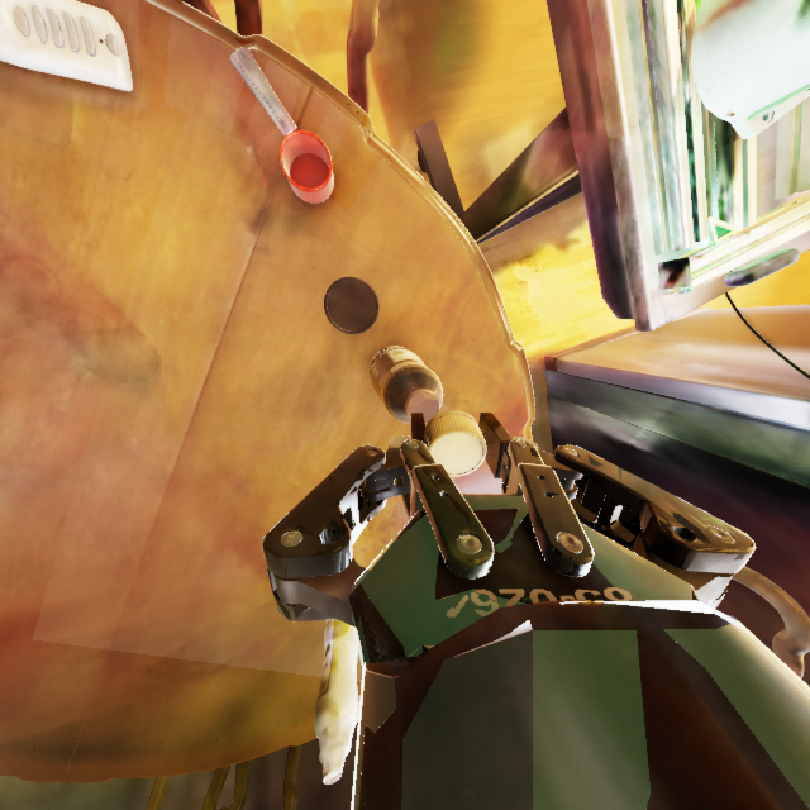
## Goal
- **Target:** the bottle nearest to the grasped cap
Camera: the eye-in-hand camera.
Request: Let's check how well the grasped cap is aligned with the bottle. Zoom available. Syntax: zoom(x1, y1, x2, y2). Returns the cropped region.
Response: zoom(390, 360, 520, 490)
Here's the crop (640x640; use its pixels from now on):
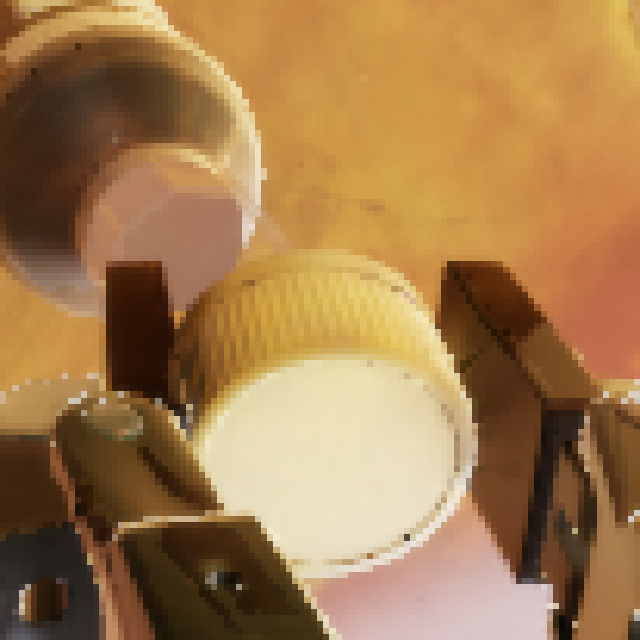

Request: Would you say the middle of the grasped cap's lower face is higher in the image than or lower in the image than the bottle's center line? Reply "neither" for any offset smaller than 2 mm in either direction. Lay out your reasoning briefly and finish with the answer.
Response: Leading end at (301,368), bottle at (198,272)
Gap along the axis ≈ 35.2 mm
Pushed straight on, it lands at (221,277)
Its miss has a component of 5.8 px toward the bottom of the picture
Scale that way ≈ 6.54 px/mm
Offset = 5.8 / 6.54 = 0.9 mm
Answer: neither

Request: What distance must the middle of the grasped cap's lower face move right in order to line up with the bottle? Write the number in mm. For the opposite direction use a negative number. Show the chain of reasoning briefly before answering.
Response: Leading end at (301,368), bottle at (198,272)
Gap along the axis ≈ 35.2 mm
Pushed straight on, it lands at (221,277)
Its miss has a component of 23.4 px right
Scale that way ≈ 6.68 px/mm
Offset = 23.4 / 6.68 = 3.5 mm
Answer: -3.5

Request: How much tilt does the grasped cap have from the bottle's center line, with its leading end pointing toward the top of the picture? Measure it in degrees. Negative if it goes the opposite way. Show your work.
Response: Leading end at (301,368)
20 mm back along its center line: (330,472)
If it were straight, that would be at (362,438)
The difference has a component of 35.0 px toward the bottom of the picture
At about 8.49 px/mm, that's 35.0 / 8.49 = 4.1 mm
Its tail end leans asin(4.1 / 20) = 12° that way, so its leading end points toward the top of the picture
Answer: 12

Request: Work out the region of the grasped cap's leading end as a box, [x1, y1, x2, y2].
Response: [165, 248, 437, 477]

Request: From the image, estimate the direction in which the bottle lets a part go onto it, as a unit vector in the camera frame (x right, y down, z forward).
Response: [-0.17, -0.28, 0.95]

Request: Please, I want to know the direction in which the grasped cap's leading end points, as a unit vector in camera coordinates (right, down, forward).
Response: [-0.01, -0.47, 0.88]

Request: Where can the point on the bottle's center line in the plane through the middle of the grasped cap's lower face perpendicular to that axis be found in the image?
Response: (273,363)
